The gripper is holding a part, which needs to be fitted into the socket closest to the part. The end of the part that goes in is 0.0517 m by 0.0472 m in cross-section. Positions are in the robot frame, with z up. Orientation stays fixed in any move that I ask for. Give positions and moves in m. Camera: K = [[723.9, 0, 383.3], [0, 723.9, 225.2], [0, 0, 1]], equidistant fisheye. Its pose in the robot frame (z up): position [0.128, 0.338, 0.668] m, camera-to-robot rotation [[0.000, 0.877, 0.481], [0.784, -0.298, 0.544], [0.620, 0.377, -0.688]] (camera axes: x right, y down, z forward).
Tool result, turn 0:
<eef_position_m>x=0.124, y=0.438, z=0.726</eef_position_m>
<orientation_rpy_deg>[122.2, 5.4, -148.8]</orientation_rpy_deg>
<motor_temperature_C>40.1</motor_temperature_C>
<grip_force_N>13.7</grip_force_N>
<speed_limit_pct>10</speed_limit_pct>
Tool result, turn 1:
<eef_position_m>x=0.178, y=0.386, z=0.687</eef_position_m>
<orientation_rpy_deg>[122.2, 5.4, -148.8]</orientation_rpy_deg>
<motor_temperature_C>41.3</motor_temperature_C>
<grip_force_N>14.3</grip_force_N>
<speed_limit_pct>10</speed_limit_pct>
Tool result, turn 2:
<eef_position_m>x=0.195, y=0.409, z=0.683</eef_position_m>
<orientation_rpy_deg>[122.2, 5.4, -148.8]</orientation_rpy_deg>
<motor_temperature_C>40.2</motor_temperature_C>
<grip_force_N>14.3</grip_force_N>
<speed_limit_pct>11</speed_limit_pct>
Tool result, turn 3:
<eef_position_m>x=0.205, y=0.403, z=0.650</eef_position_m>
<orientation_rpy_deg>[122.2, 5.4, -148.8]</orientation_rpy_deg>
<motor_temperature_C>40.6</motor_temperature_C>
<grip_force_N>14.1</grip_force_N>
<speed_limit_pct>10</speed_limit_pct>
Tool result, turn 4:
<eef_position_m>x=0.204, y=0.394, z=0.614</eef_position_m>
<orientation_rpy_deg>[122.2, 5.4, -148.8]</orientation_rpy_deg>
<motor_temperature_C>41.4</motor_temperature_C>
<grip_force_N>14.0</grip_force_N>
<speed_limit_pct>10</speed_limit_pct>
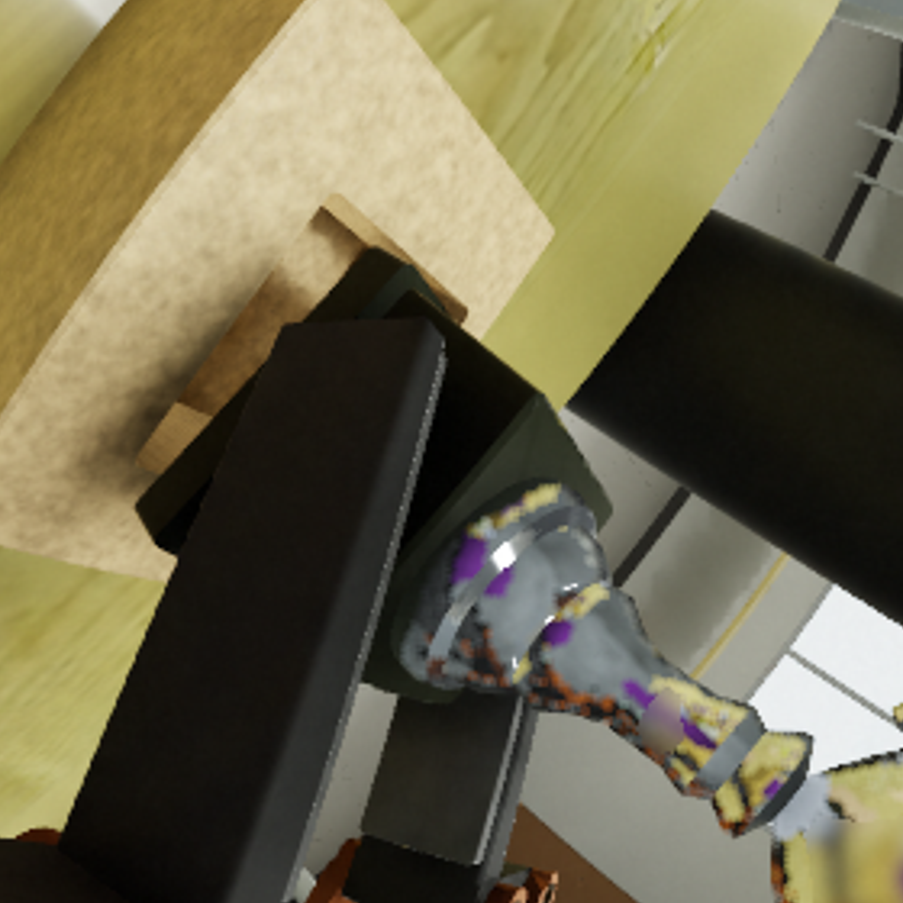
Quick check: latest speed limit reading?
10%
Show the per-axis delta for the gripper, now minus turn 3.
x=-0.001, y=-0.009, z=-0.036
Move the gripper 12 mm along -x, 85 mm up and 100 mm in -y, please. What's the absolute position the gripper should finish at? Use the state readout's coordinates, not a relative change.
x=0.192, y=0.294, z=0.699
